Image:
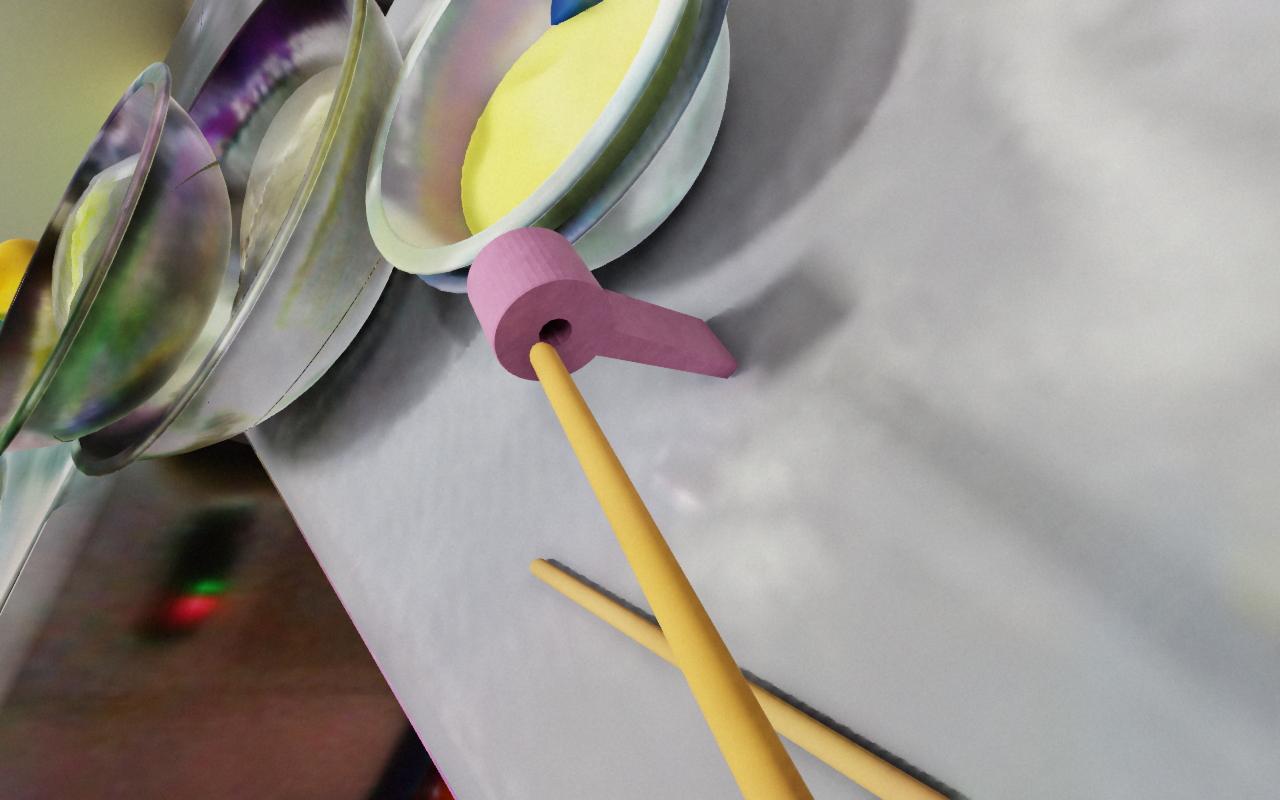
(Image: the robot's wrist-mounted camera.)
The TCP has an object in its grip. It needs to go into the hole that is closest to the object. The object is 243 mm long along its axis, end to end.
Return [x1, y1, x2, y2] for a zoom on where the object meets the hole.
[440, 270, 620, 450]
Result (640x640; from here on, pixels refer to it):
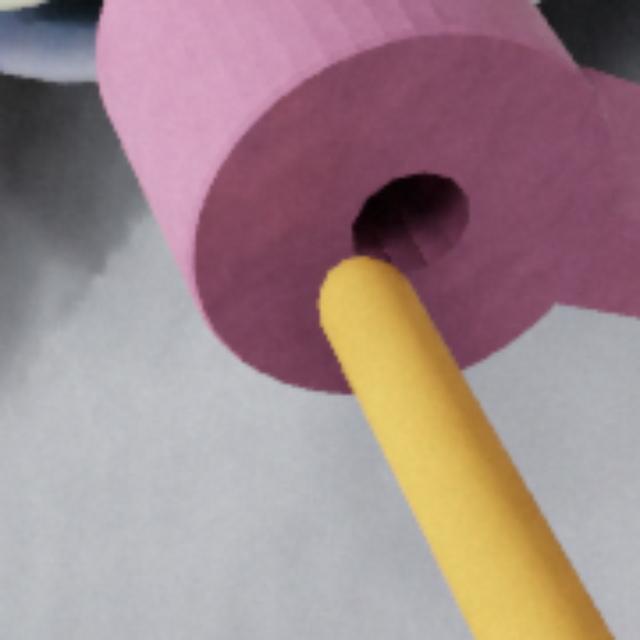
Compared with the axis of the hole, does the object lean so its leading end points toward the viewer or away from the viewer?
away
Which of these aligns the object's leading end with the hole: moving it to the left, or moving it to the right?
right
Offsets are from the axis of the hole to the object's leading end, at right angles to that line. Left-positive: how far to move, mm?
-5.5 mm
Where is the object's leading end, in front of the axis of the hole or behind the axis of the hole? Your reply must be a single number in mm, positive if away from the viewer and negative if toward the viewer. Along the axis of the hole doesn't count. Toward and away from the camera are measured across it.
-4.7
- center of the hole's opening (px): [411, 223]
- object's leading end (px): [358, 289]
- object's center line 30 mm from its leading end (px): [493, 544]
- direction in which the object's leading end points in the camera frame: [-0.38, -0.55, 0.74]
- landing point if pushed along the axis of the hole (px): [319, 217]
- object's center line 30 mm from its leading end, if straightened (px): [520, 593]
